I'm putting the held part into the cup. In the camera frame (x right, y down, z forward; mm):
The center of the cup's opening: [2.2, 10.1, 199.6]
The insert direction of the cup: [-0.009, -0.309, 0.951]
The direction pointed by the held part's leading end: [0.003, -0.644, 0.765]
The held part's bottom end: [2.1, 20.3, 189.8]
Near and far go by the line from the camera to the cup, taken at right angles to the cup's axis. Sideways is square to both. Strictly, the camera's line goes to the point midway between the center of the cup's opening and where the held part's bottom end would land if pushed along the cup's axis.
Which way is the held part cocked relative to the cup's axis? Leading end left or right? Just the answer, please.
right

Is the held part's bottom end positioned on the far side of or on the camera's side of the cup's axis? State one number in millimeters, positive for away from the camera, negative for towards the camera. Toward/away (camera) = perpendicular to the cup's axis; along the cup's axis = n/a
6.6

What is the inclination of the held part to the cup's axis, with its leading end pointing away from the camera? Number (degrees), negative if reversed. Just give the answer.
-22
